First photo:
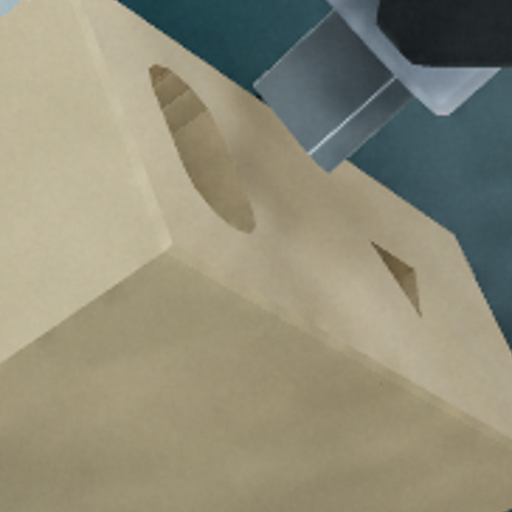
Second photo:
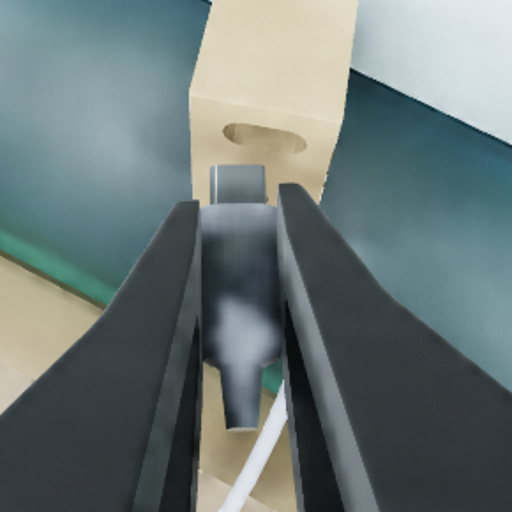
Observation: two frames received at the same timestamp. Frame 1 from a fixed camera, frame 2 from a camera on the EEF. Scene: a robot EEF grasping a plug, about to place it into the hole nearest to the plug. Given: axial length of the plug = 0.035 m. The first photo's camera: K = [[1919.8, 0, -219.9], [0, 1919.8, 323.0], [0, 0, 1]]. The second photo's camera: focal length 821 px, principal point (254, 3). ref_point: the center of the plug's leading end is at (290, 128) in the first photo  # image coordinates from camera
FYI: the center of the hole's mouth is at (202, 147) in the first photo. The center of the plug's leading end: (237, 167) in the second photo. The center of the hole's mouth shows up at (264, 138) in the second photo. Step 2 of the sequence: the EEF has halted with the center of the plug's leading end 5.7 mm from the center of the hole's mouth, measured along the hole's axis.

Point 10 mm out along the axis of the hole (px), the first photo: (337, 51)
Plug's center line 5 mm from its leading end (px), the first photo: (356, 68)
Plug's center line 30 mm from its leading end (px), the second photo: (241, 389)
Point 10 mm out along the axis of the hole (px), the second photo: (253, 199)
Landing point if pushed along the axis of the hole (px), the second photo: (244, 133)
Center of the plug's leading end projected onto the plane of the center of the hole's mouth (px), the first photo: (212, 182)

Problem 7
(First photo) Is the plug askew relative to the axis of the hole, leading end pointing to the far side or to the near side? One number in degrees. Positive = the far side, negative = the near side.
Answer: -9

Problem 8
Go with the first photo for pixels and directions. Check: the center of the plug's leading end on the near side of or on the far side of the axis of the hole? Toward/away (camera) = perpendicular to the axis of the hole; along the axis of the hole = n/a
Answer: Near side

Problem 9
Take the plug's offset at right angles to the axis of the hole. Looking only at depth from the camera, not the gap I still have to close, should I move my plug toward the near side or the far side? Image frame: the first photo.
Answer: Toward the far side.

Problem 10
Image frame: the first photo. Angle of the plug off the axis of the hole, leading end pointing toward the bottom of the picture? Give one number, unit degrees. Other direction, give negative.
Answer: +8

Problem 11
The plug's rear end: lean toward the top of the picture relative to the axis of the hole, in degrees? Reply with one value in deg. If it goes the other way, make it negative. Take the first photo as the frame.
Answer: +8
